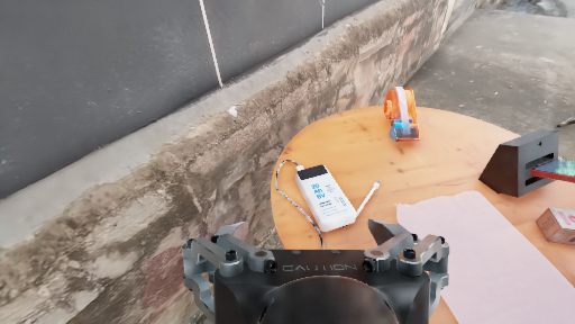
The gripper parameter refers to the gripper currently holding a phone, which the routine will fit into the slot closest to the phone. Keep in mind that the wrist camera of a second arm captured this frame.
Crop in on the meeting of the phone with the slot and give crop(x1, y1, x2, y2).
crop(455, 110, 575, 230)
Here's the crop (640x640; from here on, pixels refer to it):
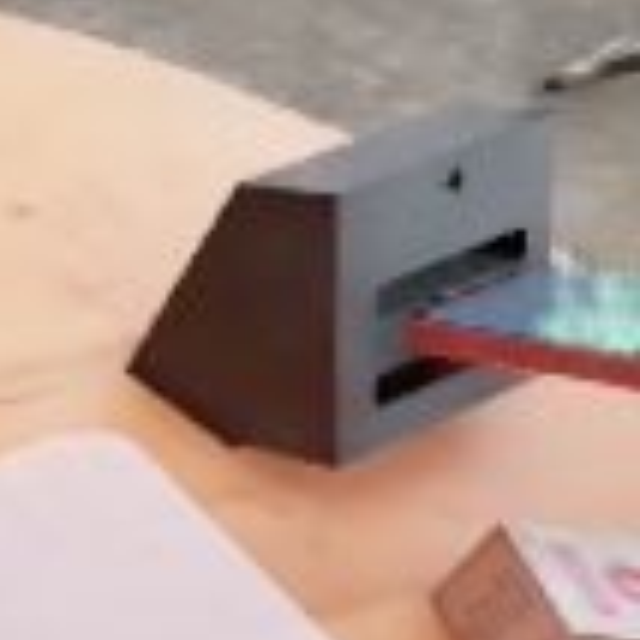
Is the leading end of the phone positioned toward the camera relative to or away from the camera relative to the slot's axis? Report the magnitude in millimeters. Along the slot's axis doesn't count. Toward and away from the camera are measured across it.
Unclear from this view: somewhere between 6.0 mm toward and 9.0 mm away. I'd look again from closer, or from another side.
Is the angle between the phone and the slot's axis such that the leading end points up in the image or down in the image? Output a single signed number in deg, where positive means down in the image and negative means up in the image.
1
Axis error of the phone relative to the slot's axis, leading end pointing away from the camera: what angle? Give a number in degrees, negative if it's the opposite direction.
0
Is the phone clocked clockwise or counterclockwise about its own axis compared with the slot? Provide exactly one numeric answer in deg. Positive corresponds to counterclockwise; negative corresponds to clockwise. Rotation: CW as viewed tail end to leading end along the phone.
-1
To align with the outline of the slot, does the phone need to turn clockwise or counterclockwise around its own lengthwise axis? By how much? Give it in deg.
1 degree counterclockwise
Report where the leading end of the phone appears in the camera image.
[461, 303]
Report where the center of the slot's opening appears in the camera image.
[452, 271]
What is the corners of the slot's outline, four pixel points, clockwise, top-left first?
[376, 286], [527, 224], [525, 257], [375, 321]
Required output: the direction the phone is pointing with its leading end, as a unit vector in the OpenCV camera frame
[-0.31, -0.17, 0.93]
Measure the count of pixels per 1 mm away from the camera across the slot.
1.7
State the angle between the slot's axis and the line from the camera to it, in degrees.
63
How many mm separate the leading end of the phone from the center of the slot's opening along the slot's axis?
2.9 mm
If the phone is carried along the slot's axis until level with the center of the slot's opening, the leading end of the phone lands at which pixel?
[451, 301]
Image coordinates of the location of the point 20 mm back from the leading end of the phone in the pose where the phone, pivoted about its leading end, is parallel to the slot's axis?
[532, 314]
